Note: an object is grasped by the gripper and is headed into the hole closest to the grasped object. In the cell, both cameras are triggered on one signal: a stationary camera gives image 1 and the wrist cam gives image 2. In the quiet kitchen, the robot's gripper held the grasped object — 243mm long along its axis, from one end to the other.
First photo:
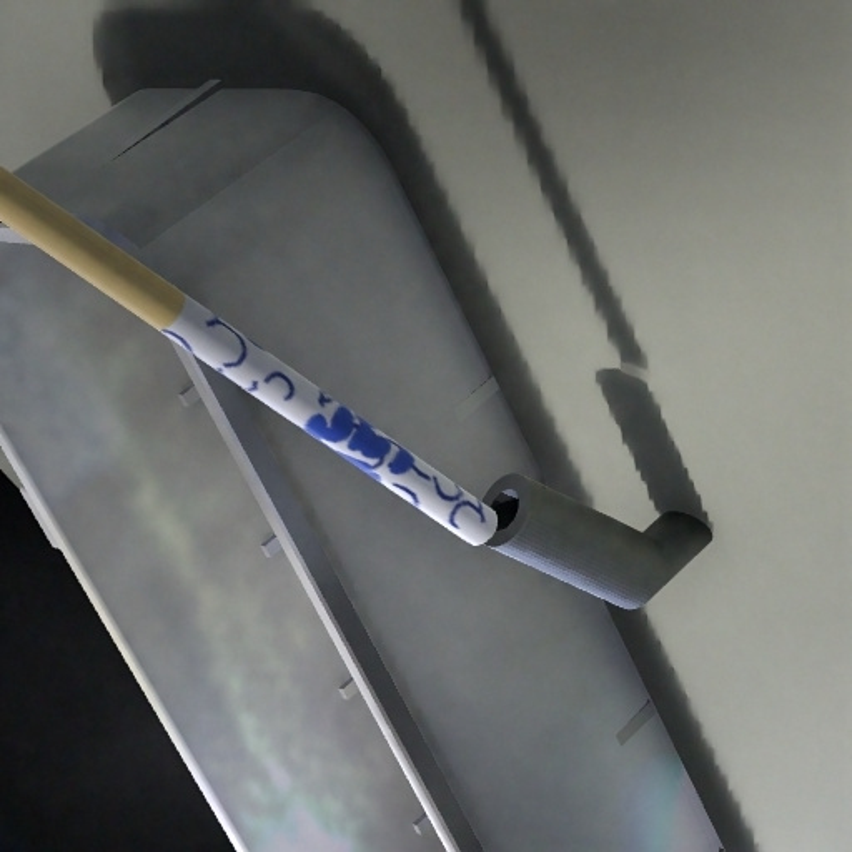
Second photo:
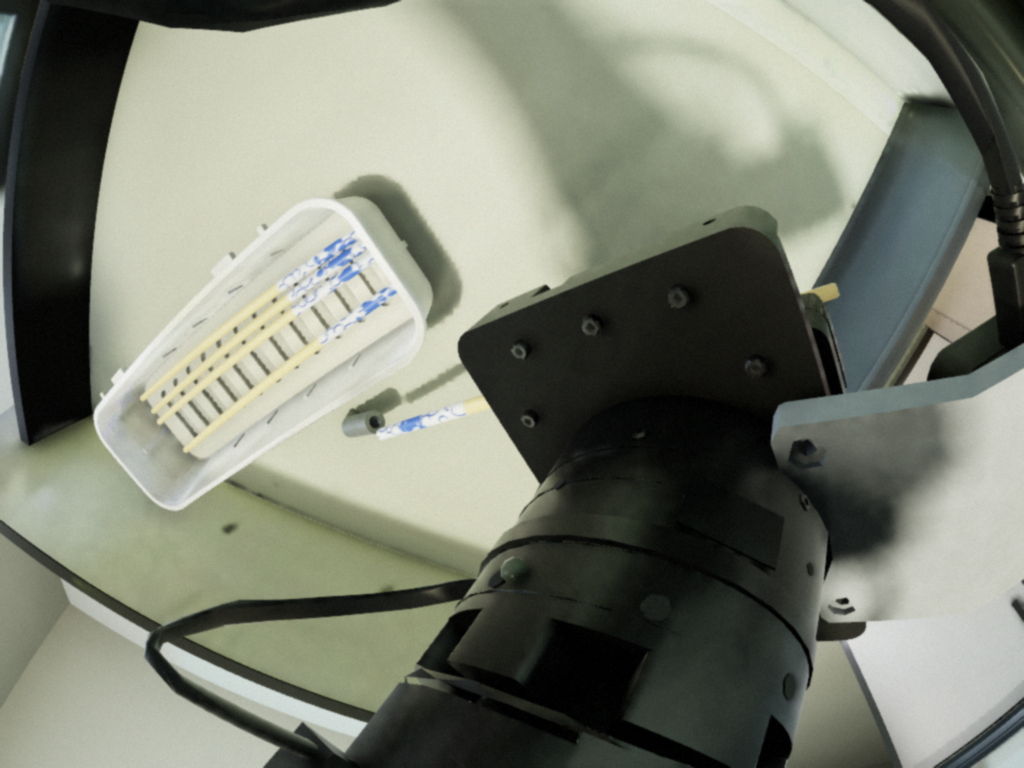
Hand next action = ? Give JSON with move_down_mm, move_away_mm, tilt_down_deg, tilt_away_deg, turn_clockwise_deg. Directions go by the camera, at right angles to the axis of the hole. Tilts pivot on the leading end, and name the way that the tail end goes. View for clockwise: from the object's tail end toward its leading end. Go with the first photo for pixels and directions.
{"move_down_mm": -4.5, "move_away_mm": 6.5, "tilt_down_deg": 8, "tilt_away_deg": -1, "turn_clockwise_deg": 0}
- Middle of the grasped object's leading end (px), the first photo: x=485, y=529
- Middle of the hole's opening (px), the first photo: x=503, y=509
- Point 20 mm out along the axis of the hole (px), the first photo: x=420, y=471
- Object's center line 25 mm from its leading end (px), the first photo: x=386, y=460
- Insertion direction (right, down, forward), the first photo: [0.74, 0.35, 0.58]
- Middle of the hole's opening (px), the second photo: x=375, y=422
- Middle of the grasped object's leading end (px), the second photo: x=380, y=434
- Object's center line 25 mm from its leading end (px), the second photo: x=405, y=426
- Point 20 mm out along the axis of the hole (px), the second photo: x=391, y=418
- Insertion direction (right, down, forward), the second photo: [-0.68, 0.16, 0.72]
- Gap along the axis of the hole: 6.8 mm
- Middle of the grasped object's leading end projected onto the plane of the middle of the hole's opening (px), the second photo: x=375, y=435
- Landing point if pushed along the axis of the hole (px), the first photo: x=513, y=542

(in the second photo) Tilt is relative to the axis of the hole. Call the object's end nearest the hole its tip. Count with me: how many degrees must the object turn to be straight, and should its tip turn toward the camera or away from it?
7 degrees, away from the camera.

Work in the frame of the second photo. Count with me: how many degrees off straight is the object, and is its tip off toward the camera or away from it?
7 degrees, toward the camera.
